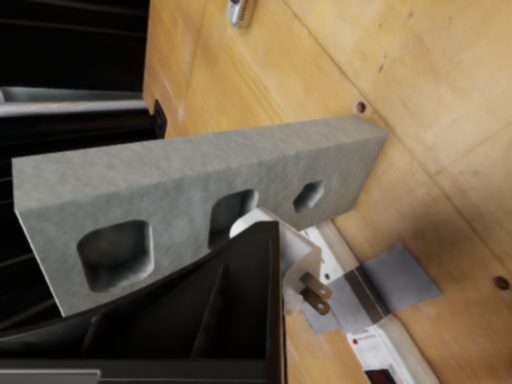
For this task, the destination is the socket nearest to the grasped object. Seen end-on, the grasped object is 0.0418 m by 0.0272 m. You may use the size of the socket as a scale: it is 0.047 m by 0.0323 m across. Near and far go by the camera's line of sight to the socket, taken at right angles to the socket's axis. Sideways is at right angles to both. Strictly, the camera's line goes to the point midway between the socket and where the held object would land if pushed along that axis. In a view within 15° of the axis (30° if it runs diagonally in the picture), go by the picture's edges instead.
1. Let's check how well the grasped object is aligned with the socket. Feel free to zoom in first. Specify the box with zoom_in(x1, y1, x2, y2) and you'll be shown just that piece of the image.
zoom_in(180, 160, 400, 380)
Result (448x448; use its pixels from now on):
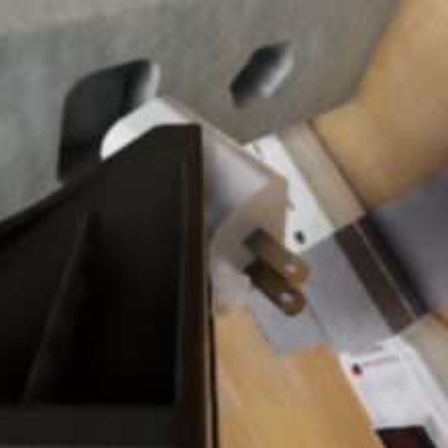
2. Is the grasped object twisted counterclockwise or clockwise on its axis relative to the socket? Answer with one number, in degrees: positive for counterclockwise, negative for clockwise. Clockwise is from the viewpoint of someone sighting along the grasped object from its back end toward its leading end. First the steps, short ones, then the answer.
Across its leading end, its midline runs from (107, 186) to (179, 137)
Matched to the socket, that would run from (107, 179) to (179, 144)
So it's rolled about 13° counterclockwise
Final answer: 13
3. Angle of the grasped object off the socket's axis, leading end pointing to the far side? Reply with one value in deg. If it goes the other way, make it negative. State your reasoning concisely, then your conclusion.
If it were straight, the grasped object would be seen about 59° from end-on
It's seen about 55° from end-on
Its back end leans 59 - 55 = 4° to the near side, so its leading end points to the far side
Final answer: 4
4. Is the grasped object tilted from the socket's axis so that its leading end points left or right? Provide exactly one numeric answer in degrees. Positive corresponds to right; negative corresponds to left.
-9
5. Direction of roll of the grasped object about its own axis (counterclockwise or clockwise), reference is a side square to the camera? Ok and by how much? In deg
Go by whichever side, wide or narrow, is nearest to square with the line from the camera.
26 degrees clockwise
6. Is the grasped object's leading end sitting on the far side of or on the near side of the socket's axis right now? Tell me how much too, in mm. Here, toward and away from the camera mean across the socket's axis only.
3.1 mm to the far side
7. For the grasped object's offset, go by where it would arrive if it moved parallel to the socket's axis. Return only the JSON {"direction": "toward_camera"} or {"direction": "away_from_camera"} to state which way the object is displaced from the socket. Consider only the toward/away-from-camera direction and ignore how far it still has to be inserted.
{"direction": "away_from_camera"}
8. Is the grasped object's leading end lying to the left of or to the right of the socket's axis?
Right
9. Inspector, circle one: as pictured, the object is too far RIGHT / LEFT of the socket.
Right
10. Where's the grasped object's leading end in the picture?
(145, 161)
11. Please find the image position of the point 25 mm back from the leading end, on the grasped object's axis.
(204, 211)
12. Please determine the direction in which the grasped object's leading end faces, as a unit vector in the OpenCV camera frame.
[-0.64, -0.43, 0.64]
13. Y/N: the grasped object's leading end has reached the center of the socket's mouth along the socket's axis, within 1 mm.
No
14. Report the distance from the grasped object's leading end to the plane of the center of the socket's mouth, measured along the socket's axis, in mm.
16.1
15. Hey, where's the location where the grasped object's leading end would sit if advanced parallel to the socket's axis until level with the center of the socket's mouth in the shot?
(117, 125)
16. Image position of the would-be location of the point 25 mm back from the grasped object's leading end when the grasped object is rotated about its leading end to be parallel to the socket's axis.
(195, 224)
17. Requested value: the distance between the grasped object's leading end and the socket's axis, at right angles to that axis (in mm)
3.8
